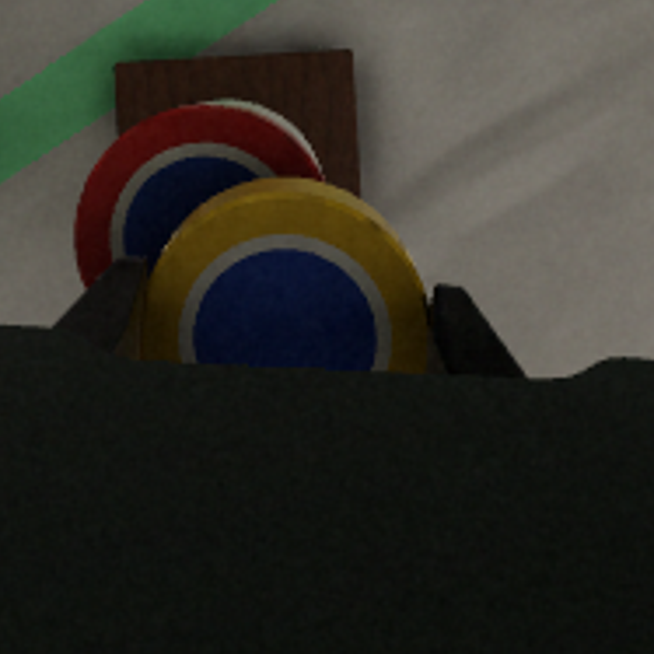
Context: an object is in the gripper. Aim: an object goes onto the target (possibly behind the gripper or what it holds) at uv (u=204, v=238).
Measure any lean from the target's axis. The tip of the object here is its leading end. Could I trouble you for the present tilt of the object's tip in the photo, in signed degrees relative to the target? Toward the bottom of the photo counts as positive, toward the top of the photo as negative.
-4°
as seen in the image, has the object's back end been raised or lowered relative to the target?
it's been lowered.
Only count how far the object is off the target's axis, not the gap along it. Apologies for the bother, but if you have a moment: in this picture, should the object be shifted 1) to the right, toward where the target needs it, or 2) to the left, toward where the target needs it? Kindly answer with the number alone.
2
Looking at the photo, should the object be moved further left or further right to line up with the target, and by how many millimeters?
Further left, 12.3 mm
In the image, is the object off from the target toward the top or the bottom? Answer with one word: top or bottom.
bottom
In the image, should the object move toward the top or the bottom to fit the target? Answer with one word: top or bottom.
top
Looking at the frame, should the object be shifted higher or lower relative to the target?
Higher
